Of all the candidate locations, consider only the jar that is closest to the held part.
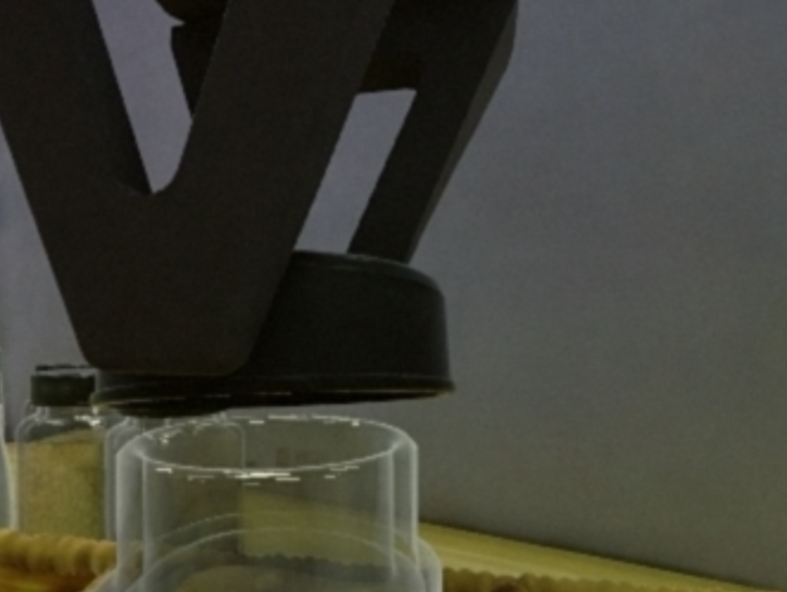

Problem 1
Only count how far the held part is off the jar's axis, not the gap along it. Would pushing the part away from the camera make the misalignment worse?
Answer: No

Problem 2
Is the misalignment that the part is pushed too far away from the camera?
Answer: No

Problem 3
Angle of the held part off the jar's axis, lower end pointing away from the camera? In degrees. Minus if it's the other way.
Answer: -10

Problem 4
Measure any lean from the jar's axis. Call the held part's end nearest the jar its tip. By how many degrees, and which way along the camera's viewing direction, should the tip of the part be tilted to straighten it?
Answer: 10° away from the camera

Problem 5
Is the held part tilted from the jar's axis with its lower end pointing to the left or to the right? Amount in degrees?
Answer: 1° right

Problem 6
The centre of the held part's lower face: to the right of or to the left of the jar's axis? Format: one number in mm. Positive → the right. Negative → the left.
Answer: 1

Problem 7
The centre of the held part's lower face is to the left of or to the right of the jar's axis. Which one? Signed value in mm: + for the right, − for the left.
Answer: 1
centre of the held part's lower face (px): (280, 402)
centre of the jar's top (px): (271, 436)
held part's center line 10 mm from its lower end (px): (278, 324)
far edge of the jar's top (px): (272, 414)
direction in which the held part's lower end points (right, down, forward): [0.04, 0.99, -0.16]
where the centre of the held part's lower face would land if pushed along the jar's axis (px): (280, 440)
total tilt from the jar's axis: 10°
